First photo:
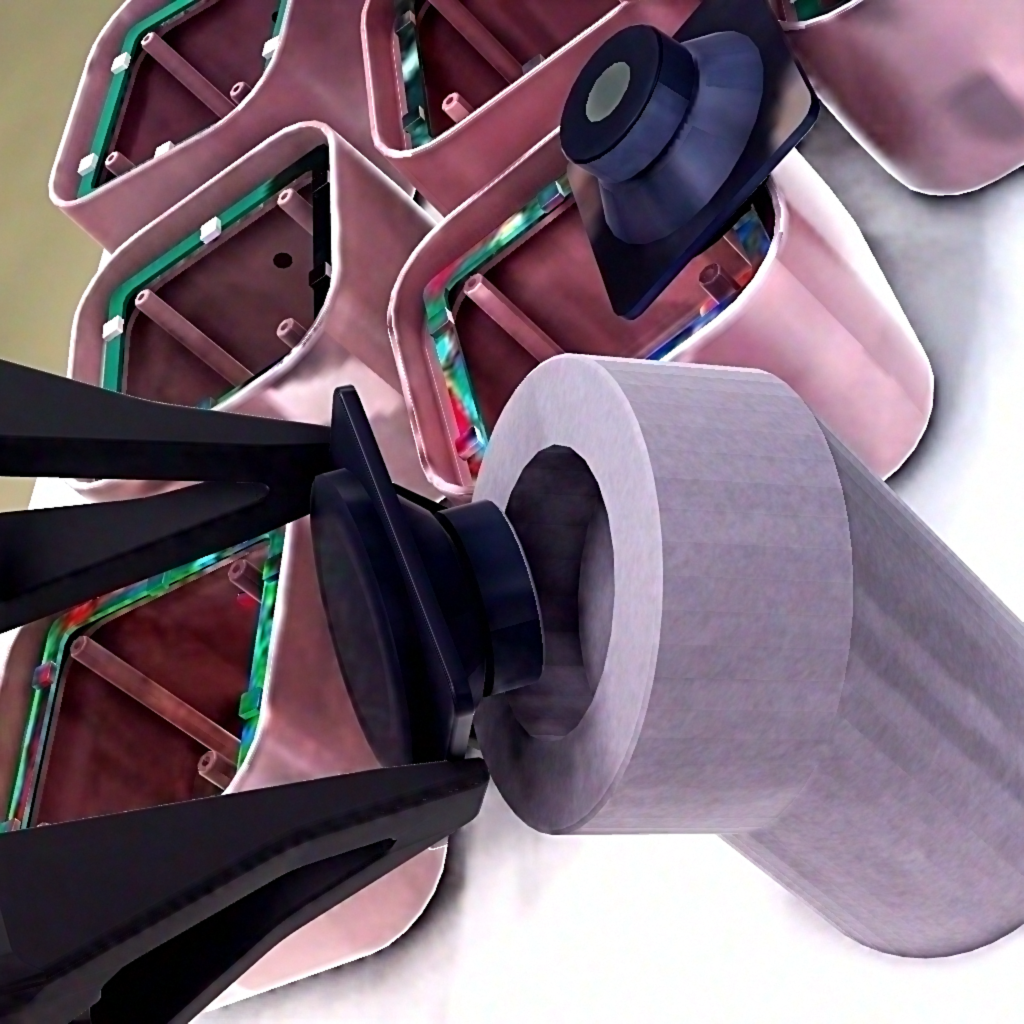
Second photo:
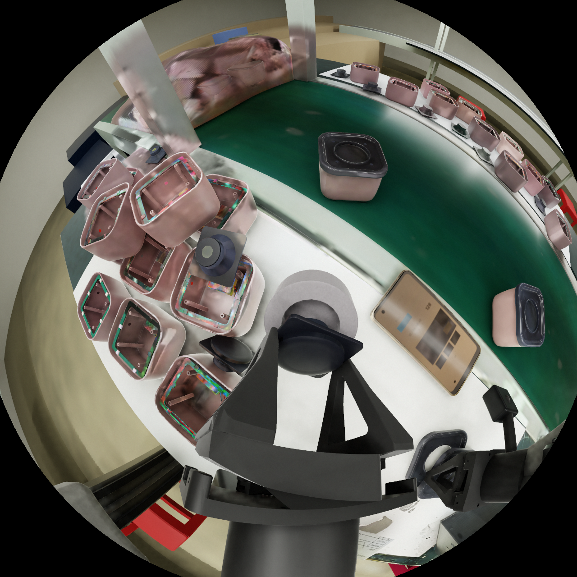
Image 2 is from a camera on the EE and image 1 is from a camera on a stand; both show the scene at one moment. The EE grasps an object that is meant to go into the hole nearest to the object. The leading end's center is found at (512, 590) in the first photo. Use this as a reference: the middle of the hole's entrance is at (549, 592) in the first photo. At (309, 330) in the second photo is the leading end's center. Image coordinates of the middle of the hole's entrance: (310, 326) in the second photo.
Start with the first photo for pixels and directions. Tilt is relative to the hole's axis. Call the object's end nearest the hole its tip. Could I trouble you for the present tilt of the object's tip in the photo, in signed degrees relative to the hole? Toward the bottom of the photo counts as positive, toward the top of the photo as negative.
-17°

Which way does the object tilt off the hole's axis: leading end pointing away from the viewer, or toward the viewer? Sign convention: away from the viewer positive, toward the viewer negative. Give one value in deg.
-9

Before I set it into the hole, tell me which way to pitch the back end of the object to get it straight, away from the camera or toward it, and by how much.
Toward the camera by 9°
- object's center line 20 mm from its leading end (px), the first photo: (383, 625)
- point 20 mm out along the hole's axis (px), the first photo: (423, 588)
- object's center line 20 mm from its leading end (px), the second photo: (308, 353)
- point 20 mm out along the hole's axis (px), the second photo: (309, 341)
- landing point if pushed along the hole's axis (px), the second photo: (310, 326)
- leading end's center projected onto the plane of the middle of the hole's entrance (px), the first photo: (548, 591)
